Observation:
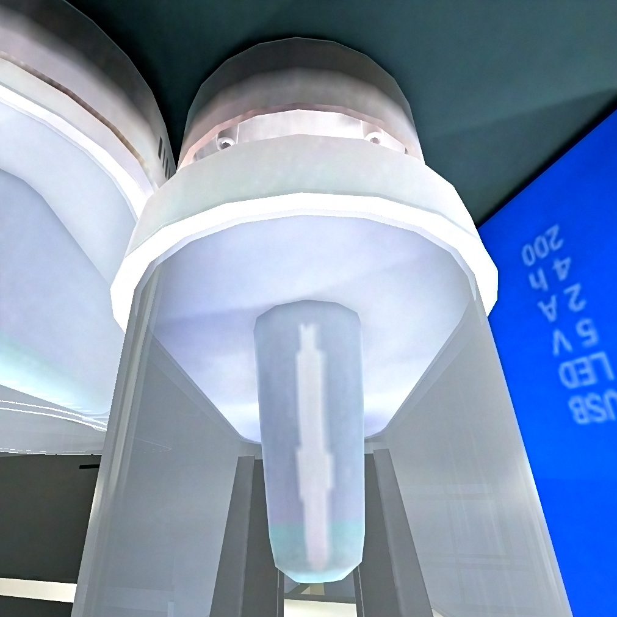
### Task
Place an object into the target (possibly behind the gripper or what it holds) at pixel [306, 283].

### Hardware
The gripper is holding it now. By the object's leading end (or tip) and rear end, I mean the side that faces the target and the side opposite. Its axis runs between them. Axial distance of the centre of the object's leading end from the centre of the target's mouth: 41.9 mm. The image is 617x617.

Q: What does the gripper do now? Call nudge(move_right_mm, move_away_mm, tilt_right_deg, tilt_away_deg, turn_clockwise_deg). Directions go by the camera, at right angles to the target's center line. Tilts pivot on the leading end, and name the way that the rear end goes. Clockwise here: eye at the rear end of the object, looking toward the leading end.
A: nudge(-0.1, 22.1, -1, 7, 0)
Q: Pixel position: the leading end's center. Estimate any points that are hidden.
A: x=309, y=357
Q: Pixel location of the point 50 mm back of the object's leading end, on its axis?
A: x=316, y=515
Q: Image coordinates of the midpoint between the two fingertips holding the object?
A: x=314, y=476
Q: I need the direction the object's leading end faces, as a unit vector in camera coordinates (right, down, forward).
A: [-0.05, -0.86, 0.50]
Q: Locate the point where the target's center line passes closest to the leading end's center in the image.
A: x=309, y=372
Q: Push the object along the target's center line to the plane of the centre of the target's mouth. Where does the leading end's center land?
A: x=305, y=258
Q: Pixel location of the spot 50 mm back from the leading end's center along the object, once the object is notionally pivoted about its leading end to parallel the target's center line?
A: x=314, y=514
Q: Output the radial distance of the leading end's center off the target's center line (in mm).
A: 22.1 mm
